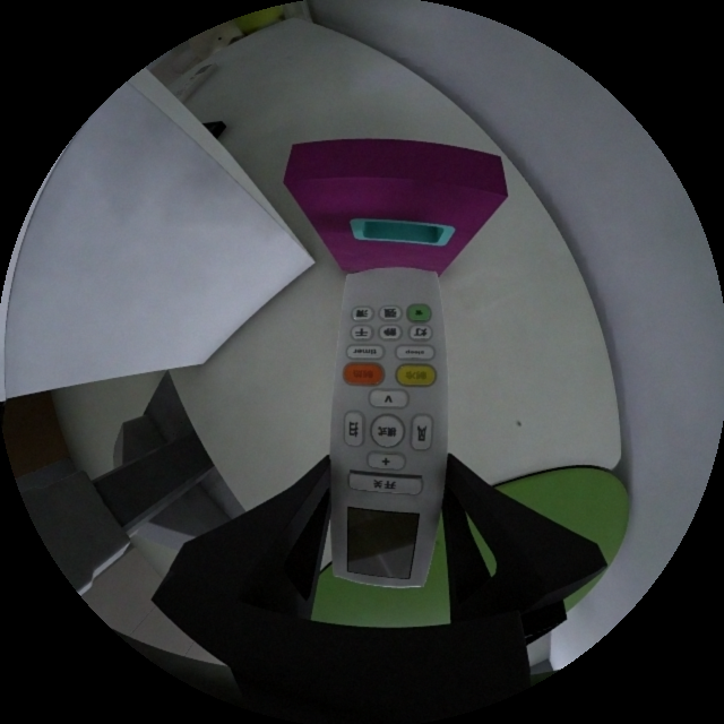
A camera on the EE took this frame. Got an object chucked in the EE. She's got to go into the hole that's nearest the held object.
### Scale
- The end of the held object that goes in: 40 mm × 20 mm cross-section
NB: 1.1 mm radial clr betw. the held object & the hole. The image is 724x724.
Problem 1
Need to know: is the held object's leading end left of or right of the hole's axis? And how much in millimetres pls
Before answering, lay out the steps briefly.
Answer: Leading end at [393, 274], hole at [401, 232]
Gap along the axis ≈ 28.8 mm
Pushed straight in, it lands at [395, 217]
Its miss has a component of 6.5 px left
Scale that way ≈ 2.01 px/mm
Offset = 6.5 / 2.01 = 3.2 mm
So: Left, 3.2 mm

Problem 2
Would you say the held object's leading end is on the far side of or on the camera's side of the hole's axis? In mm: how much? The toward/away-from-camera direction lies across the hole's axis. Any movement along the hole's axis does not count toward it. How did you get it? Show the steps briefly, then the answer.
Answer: Leading end at [393, 274], hole at [401, 232]
Gap along the axis ≈ 28.8 mm
Pushed straight in, it lands at [395, 217]
Its miss has a component of 14.0 px towards the camera
Scale that way ≈ 0.84 px/mm
Offset = 14.0 / 0.84 = 16.7 mm
So: Camera's side, 16.7 mm

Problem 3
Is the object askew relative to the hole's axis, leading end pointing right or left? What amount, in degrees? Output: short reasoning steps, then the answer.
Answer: Leading end at [393, 274]
50 mm back along its center line: [391, 389]
If it were straight, that would be at [384, 387]
The difference has a component of 6.9 px right
At about 2.33 px/mm, that's 6.9 / 2.33 = 3.0 mm
Its tail end leans asin(3.0 / 50) = 3° that way, so its leading end points left
So: Left, 3°

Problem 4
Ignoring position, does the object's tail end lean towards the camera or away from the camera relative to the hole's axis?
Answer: Towards

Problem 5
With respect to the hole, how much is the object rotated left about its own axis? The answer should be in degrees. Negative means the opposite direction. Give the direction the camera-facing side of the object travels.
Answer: 7

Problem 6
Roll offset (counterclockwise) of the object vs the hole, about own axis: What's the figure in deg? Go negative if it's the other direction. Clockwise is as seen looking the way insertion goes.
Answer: 7

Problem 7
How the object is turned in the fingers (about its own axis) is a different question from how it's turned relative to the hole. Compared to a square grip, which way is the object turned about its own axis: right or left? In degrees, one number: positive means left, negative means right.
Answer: 8
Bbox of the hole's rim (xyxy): [360, 221, 445, 243]
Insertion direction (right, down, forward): [0.07, -0.99, -0.09]
